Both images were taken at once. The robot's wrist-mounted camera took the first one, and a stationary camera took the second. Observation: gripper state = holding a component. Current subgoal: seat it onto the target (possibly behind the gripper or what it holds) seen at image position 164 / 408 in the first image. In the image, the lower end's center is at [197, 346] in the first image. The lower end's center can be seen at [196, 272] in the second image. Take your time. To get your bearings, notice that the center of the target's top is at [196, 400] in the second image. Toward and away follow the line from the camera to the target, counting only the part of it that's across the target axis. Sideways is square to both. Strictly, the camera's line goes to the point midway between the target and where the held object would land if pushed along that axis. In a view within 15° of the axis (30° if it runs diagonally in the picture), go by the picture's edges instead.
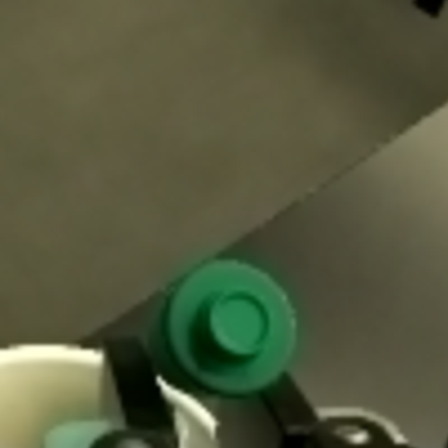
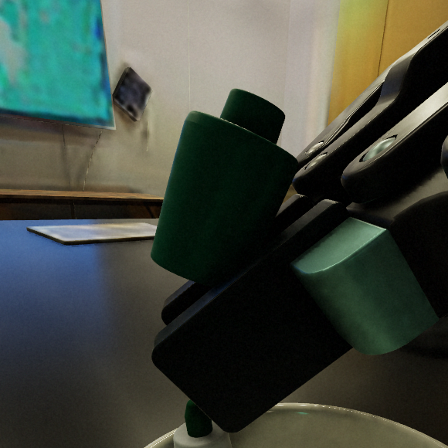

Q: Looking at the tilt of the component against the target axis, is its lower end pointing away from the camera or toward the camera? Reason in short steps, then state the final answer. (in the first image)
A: Lower end at [197, 346]
20 mm back along its center line: [226, 326]
If it were straight, that would be at [220, 283]
The difference has a component of 35.3 px toward the camera
At about 6.14 px/mm, that's 35.3 / 6.14 = 5.7 mm
Its top leans asin(5.7 / 20) = 17° that way, so its lower end points away from the camera
So: away
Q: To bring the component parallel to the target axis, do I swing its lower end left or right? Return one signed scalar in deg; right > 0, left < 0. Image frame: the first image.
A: 8
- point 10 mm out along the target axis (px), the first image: [172, 385]
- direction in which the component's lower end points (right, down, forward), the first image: [-0.03, 0.29, 0.96]
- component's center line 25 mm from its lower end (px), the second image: [246, 124]
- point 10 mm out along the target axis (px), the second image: [195, 354]
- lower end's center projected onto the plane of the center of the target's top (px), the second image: [197, 396]
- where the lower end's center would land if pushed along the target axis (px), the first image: [174, 408]
